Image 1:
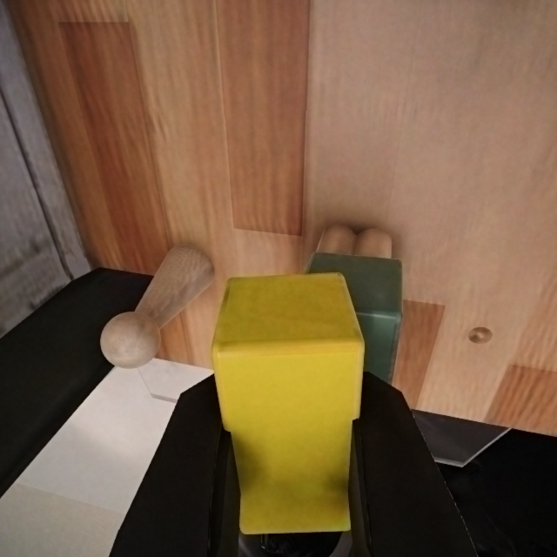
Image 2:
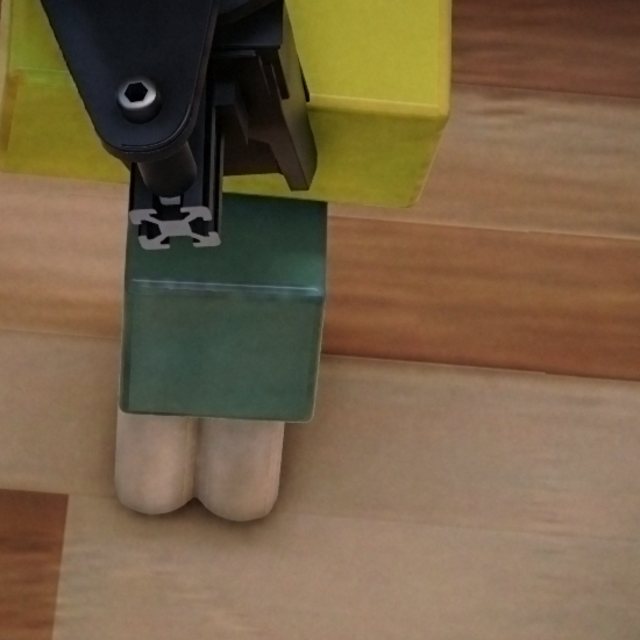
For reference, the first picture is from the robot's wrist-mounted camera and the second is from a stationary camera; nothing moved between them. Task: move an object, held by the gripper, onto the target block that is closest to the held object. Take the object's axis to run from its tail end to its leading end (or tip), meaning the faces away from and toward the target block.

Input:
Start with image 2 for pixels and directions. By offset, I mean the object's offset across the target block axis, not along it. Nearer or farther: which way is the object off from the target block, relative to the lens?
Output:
Farther
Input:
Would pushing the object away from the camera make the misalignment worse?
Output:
Yes
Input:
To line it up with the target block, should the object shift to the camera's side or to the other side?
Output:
the camera's side
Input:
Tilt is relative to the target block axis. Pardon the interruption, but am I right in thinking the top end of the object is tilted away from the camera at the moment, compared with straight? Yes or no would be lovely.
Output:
No
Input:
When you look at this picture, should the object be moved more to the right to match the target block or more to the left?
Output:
right
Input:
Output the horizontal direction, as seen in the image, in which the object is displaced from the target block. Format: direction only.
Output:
left
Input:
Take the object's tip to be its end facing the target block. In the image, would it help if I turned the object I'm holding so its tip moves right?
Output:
Yes
